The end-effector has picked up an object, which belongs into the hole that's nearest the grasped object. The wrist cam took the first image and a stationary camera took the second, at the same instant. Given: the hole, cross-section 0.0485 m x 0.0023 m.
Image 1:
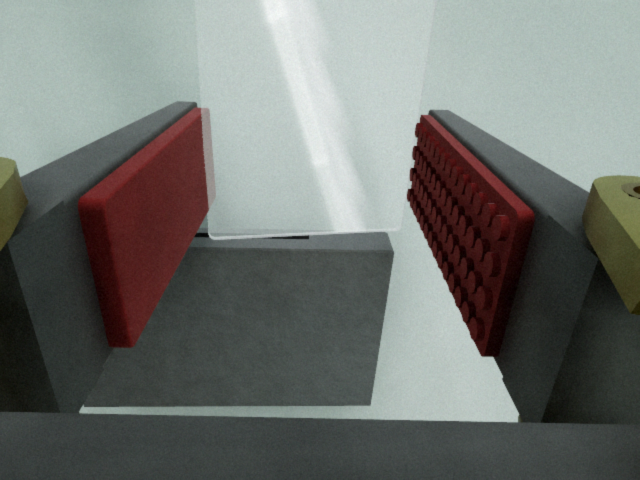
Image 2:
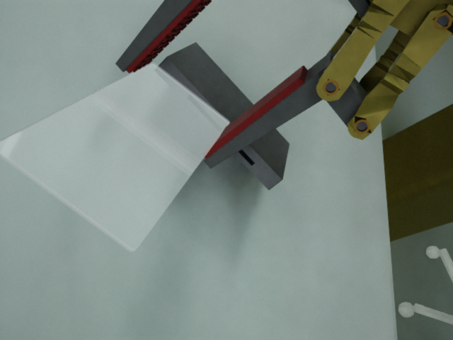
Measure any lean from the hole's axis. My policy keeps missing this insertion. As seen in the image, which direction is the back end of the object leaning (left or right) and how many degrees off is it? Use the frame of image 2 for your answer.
Left, 3 degrees

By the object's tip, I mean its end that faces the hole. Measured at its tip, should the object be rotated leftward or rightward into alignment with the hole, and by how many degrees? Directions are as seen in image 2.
Leftward, 3°

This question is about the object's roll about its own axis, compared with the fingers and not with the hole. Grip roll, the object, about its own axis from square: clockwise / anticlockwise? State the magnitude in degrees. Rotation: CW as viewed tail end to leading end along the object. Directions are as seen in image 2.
anticlockwise, 13°

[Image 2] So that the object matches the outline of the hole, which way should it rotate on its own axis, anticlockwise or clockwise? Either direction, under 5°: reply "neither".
clockwise

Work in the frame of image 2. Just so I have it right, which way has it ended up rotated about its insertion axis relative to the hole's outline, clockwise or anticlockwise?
Anticlockwise

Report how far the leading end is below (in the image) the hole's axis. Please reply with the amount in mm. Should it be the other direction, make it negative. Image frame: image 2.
-19.6

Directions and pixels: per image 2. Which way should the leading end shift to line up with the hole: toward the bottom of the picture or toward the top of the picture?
down

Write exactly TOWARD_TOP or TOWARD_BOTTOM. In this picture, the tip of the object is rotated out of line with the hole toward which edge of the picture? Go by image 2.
TOWARD_TOP

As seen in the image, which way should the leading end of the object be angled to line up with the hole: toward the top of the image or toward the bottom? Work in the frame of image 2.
bottom

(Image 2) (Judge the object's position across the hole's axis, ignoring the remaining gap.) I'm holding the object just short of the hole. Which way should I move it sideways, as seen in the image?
Right.

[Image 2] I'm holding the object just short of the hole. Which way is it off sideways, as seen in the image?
Left.
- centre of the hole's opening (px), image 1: [212, 235]
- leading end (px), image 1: [309, 233]
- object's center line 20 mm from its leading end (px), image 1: [313, 154]
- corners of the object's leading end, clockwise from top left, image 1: [208, 237], [399, 228], [401, 230], [208, 240]
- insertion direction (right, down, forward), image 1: [-0.05, 0.86, 0.50]
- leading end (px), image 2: [191, 93]
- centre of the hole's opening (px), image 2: [221, 130]
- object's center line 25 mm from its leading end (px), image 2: [173, 107]
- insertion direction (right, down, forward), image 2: [0.19, -0.39, 0.90]
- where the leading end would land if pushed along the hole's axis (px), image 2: [192, 91]
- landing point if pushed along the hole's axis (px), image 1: [308, 243]
